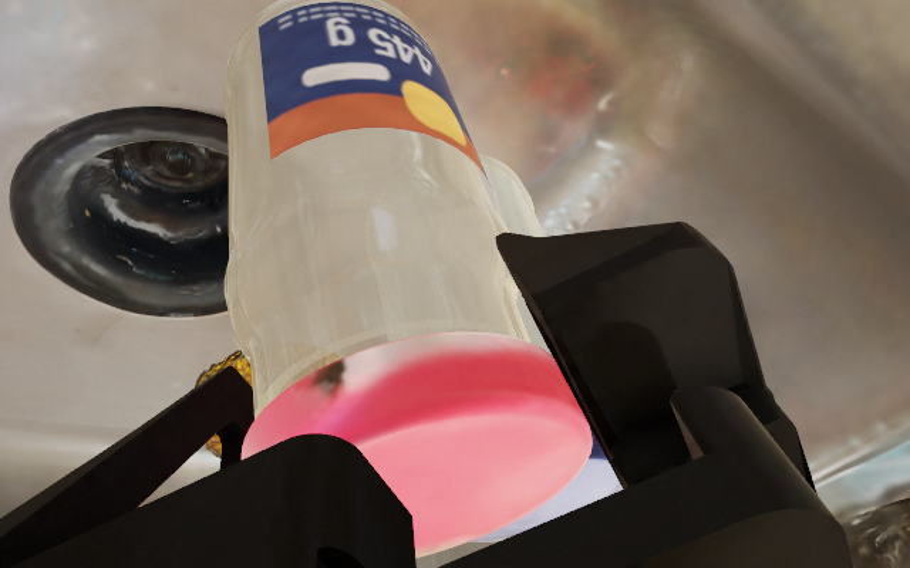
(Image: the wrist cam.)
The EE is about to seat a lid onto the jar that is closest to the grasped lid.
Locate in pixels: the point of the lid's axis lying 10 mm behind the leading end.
(420, 471)
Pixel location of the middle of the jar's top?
(403, 406)
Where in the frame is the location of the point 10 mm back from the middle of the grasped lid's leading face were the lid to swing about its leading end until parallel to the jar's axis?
(419, 472)
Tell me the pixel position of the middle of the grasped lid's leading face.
(410, 430)
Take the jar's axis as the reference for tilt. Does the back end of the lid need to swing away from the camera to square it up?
Yes
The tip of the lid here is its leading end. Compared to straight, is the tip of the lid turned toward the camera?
No
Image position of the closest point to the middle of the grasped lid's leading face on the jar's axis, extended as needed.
(408, 430)
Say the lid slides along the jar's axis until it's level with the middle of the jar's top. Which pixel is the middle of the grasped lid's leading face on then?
(405, 406)
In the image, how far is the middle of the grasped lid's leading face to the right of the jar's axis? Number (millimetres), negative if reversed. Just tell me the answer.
0.3
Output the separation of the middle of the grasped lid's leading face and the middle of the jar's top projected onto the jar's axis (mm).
6.1
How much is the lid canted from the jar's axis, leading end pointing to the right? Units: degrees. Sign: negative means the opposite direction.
-1
